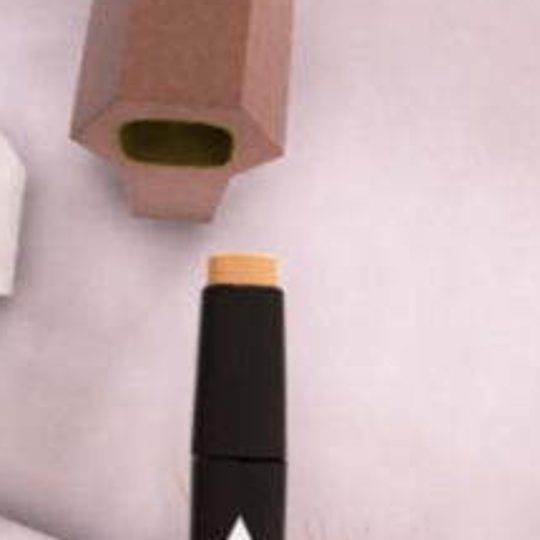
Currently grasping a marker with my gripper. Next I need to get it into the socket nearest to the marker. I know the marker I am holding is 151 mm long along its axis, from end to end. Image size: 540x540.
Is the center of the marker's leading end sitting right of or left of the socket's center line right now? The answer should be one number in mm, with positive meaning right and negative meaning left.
12.4

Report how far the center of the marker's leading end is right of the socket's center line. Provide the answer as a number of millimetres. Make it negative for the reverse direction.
12.4

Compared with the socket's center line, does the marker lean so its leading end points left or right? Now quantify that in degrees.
Left, 3 deg

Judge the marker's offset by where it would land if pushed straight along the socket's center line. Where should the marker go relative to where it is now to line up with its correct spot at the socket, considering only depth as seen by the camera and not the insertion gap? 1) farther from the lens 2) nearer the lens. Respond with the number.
1

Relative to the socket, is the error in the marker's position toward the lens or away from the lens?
Toward the lens
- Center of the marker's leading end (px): (242, 260)
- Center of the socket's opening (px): (176, 145)
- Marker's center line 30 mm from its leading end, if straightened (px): (226, 457)
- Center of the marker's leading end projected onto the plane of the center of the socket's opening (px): (254, 116)
